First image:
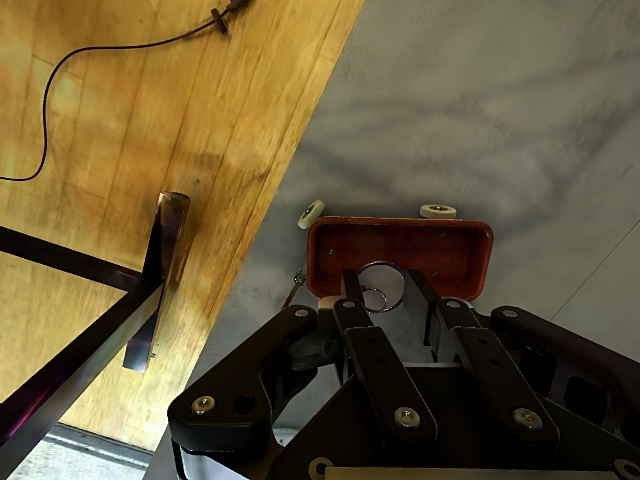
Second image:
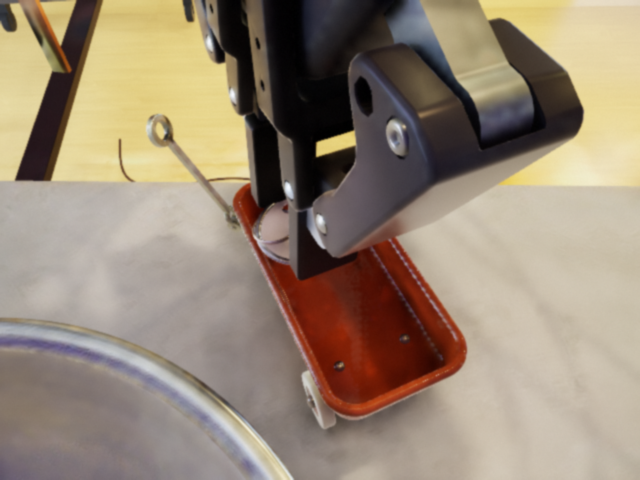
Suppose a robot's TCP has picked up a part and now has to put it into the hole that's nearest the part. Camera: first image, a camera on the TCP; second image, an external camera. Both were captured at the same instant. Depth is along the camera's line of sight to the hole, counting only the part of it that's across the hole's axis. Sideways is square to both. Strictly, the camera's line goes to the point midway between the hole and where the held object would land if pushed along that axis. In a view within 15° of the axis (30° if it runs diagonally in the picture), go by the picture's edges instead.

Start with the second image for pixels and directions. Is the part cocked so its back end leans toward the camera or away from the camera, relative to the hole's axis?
Toward
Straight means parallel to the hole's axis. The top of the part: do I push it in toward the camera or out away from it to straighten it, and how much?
Out away from the camera, 2 degrees
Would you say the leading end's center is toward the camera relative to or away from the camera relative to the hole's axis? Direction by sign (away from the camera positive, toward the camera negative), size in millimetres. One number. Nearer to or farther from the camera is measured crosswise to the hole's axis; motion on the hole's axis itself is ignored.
7.9
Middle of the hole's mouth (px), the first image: (398, 262)
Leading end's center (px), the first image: (376, 286)
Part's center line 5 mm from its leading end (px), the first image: (378, 291)
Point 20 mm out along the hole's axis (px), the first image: (406, 279)
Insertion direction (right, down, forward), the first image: [0.01, -0.34, 0.94]
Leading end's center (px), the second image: (299, 228)
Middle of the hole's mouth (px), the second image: (338, 264)
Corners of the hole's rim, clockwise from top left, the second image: (234, 192), (336, 158), (469, 355), (341, 413)
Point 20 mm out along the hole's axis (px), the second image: (340, 229)
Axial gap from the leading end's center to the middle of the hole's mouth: 10.8 mm
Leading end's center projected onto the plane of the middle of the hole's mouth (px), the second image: (300, 247)
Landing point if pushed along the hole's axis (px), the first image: (373, 277)
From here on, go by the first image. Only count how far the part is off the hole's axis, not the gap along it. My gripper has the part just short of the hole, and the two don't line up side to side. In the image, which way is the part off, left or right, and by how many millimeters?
Left, 15.4 mm
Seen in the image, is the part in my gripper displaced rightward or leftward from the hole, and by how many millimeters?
Leftward, 15.4 mm
